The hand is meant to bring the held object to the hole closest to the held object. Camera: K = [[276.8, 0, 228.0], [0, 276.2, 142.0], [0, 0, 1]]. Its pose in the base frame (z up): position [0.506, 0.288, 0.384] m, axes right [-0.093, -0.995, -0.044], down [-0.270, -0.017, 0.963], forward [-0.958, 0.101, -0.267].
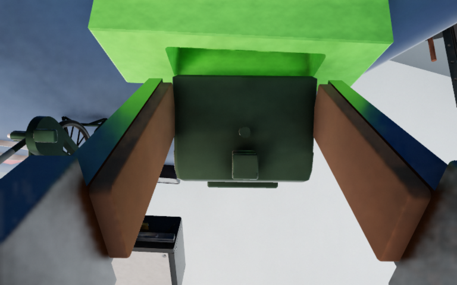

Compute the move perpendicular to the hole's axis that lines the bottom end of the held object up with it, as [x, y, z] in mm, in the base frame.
[0.3, 0.1, 0.0]

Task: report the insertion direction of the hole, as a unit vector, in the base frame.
[0.00, 0.00, -1.00]

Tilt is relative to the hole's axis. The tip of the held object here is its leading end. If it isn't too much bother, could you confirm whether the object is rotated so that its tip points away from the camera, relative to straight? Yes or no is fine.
No

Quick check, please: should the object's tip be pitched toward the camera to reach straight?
No

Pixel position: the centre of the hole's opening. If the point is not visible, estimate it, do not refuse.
[243, 66]

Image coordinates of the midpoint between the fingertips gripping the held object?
[244, 107]

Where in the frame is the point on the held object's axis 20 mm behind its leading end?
[242, 142]

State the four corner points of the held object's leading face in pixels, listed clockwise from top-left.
[171, 74], [318, 75], [305, 82], [179, 80]

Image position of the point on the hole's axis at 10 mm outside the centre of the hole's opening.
[242, 95]

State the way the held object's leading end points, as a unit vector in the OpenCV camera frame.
[0.01, -1.00, -0.09]

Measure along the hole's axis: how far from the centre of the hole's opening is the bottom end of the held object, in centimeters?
0.40 cm

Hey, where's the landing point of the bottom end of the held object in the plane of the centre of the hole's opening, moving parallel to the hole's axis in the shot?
[244, 67]

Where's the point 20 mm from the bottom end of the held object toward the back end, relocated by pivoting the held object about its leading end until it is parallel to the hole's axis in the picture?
[241, 139]
